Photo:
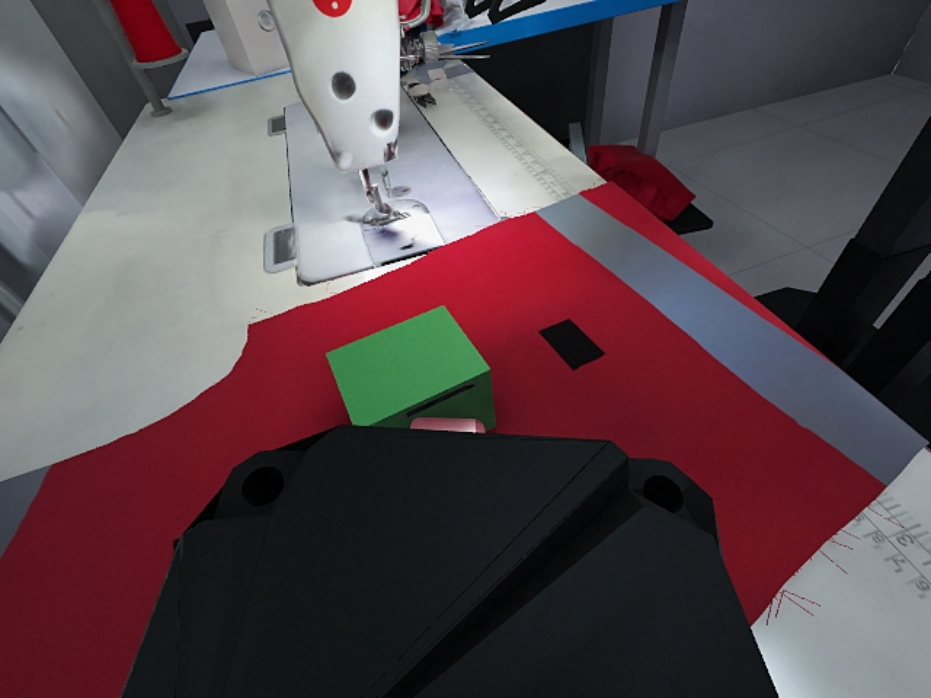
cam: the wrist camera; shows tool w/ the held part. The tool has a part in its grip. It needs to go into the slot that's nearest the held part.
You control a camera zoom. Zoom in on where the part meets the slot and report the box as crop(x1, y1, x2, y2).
crop(360, 350, 510, 500)
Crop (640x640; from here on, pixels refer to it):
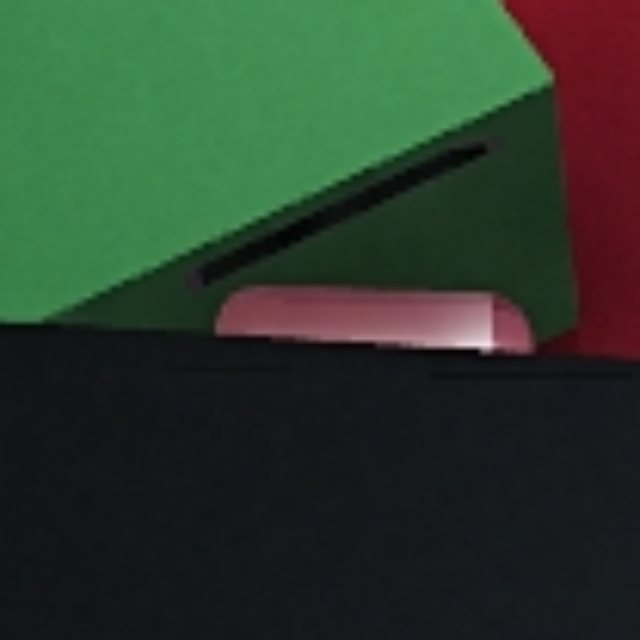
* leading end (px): [376, 296]
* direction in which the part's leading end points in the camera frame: [-0.01, -0.69, 0.73]
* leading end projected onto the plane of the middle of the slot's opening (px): [348, 247]
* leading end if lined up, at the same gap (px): [375, 257]
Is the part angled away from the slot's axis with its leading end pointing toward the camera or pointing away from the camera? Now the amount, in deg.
8.4° away
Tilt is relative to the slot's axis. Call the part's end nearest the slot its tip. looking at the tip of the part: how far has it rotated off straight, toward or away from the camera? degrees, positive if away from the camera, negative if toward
+8.4°
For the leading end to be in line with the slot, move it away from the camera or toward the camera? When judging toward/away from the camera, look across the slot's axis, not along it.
toward
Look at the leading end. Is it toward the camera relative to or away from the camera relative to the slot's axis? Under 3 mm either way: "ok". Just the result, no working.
away
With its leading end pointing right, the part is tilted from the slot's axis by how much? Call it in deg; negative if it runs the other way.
24.3
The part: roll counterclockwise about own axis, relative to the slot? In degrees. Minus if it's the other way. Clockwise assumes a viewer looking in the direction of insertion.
-10.8
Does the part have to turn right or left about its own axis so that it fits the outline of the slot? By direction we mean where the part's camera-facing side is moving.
left
